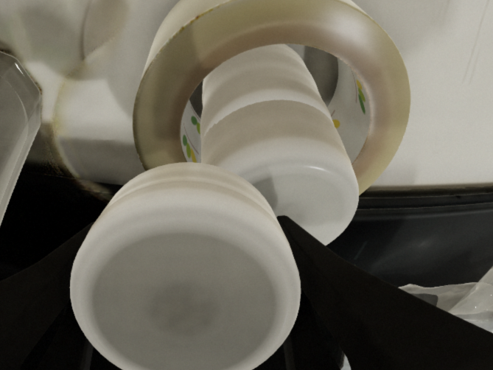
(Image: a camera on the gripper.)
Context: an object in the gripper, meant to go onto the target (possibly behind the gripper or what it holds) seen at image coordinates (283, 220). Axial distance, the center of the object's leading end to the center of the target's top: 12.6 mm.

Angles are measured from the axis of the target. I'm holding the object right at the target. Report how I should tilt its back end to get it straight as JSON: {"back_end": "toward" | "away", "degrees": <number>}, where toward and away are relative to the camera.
{"back_end": "away", "degrees": 27}

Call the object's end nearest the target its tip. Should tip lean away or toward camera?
toward

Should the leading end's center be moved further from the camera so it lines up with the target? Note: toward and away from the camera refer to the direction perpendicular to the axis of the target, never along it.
Yes

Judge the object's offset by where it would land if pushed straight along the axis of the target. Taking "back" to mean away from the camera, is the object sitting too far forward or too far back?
too far forward

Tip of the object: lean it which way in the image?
Right

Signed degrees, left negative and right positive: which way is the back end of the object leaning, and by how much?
+3°

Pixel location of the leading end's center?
(188, 250)

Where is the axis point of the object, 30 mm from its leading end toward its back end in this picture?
(183, 309)

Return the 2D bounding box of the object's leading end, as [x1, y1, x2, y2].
[98, 163, 280, 322]

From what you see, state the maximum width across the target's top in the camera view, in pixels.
154 px

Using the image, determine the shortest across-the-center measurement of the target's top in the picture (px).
98 px

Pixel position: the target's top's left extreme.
(205, 227)

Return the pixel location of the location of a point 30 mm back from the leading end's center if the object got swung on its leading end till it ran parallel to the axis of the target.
(183, 345)

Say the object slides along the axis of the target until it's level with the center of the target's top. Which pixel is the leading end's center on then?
(190, 218)

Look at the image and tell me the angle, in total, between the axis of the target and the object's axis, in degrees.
27°
